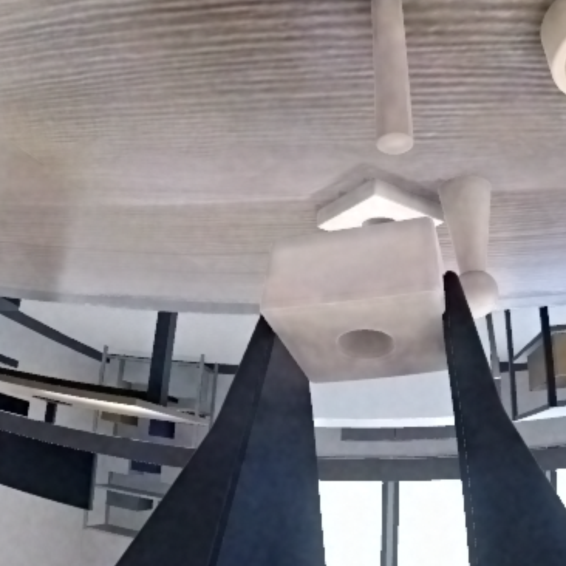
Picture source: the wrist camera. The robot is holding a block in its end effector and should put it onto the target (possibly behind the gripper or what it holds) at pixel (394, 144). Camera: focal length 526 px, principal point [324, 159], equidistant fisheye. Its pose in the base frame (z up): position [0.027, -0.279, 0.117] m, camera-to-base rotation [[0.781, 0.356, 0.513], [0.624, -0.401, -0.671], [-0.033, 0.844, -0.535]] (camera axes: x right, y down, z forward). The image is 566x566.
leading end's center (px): [367, 275]
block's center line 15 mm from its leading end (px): [365, 341]
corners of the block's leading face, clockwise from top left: [268, 238], [433, 212], [452, 304], [315, 322]
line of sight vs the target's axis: 56°
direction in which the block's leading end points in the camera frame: [0.07, -0.64, 0.76]
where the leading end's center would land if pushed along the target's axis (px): [366, 138]
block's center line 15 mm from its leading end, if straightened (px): [366, 350]
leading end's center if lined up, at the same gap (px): [399, 279]
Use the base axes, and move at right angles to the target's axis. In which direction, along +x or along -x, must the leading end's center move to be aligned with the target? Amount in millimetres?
+x, 6.6 mm
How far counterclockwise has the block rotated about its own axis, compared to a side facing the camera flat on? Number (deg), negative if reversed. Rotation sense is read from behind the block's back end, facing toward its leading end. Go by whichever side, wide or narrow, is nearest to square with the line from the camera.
14
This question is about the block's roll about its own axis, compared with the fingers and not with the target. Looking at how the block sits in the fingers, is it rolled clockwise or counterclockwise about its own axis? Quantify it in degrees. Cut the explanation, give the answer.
0°
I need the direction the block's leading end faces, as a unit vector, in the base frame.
[0.22, -0.21, -0.95]
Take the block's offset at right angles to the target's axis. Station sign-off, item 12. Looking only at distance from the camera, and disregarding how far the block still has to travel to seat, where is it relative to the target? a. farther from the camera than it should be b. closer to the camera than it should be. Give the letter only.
b
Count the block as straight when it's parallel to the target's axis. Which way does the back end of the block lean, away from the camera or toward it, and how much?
Toward the camera, 18 degrees.
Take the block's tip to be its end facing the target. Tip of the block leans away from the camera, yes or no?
Yes
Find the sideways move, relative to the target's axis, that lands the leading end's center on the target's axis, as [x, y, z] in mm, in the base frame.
[6.6, 2.4, 0.0]
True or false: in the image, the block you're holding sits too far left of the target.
True
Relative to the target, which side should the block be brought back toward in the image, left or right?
Right
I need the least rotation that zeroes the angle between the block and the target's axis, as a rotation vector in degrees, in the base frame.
[12, 13, 0]
